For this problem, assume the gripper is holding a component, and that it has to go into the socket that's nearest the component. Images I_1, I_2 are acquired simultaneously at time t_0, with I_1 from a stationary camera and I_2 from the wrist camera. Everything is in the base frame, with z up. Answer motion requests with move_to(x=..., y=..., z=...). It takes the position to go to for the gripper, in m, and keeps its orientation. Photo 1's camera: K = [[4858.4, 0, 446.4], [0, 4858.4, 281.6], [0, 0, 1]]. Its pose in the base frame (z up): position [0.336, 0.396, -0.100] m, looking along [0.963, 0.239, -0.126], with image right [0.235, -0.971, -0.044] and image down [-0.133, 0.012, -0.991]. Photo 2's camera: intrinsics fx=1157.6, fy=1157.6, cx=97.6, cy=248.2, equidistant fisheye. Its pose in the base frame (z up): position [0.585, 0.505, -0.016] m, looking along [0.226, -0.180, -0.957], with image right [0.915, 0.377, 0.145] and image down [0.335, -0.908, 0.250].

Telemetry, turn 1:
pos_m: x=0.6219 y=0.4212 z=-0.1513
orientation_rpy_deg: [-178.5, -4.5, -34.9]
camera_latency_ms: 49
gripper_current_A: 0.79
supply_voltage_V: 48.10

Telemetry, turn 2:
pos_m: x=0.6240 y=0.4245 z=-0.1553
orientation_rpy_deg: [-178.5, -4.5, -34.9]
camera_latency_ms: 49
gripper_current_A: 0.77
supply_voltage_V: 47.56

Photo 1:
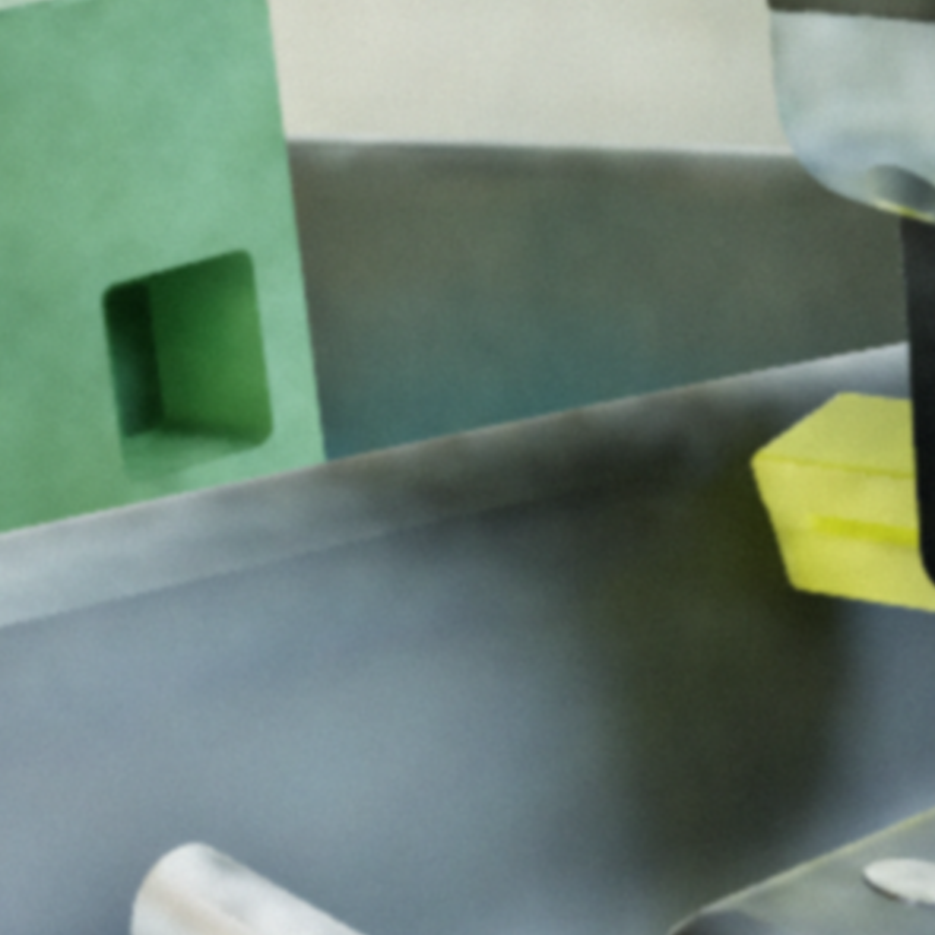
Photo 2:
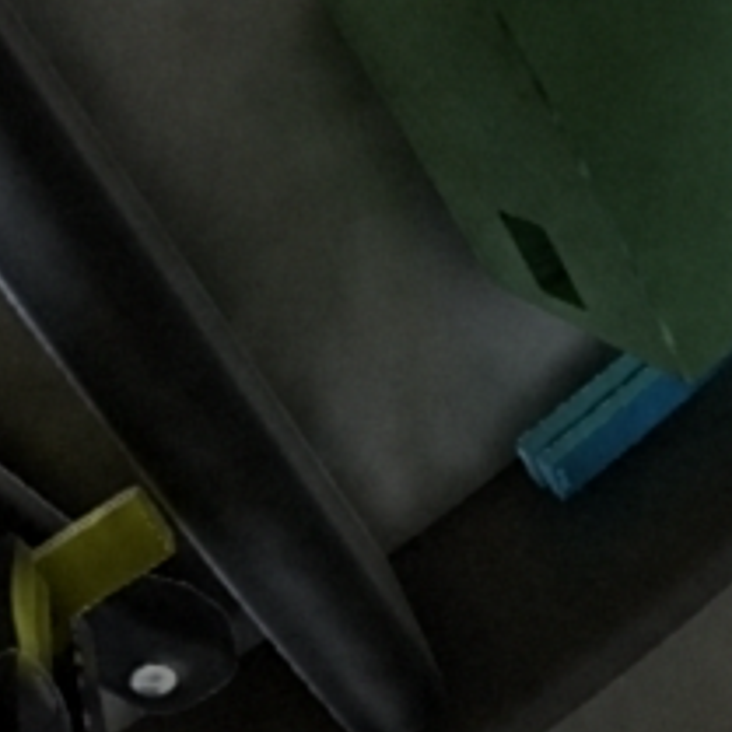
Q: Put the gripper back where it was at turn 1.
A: move_to(x=0.6219, y=0.4212, z=-0.1513)
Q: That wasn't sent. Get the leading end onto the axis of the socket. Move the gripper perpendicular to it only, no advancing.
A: move_to(x=0.6243, y=0.4243, z=-0.1521)
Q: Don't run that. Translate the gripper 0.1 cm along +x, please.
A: move_to(x=0.6250, y=0.4245, z=-0.1553)
